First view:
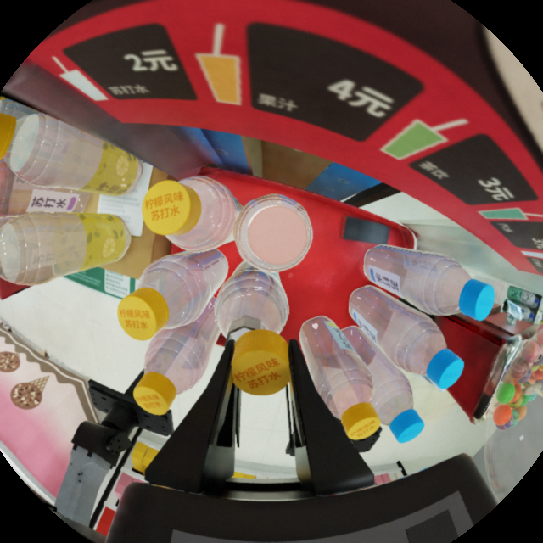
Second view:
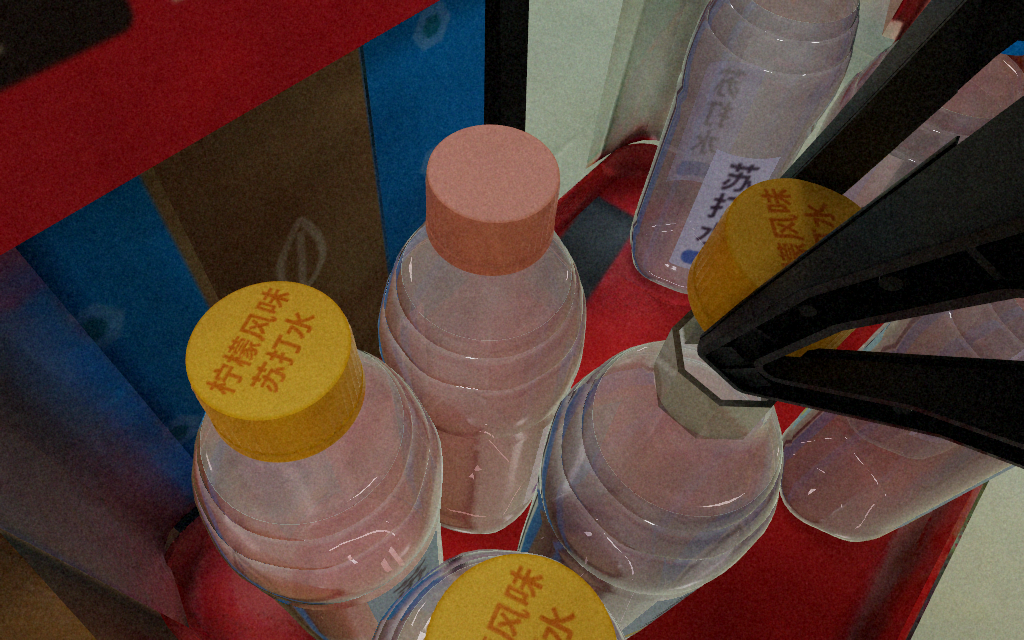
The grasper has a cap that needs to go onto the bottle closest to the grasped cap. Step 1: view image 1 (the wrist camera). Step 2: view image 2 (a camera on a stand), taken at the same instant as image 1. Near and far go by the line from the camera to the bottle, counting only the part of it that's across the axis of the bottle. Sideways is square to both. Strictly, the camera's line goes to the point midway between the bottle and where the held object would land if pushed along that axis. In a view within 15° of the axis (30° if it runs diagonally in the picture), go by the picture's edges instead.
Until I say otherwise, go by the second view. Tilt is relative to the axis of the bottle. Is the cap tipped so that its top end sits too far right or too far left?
right
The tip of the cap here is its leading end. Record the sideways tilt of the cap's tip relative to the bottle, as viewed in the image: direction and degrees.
Left, 3°
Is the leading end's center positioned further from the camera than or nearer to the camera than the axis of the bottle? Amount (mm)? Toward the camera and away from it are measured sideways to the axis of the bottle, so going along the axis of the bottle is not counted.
further, 9 mm
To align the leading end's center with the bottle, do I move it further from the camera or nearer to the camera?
nearer
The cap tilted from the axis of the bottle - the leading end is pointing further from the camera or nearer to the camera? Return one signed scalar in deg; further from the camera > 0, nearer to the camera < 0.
1
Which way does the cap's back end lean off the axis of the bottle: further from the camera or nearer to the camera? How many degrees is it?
nearer, 1°
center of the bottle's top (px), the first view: (245, 345)
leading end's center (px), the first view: (261, 353)
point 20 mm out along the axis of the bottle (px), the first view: (242, 364)
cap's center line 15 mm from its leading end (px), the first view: (260, 370)
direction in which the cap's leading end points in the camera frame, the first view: [-0.01, -0.23, 0.97]
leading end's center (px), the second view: (765, 299)
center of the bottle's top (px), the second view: (734, 351)
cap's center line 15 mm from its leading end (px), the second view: (800, 255)
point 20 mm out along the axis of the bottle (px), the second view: (773, 294)
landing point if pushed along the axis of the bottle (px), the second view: (752, 319)
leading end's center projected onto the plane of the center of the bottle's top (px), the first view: (261, 347)
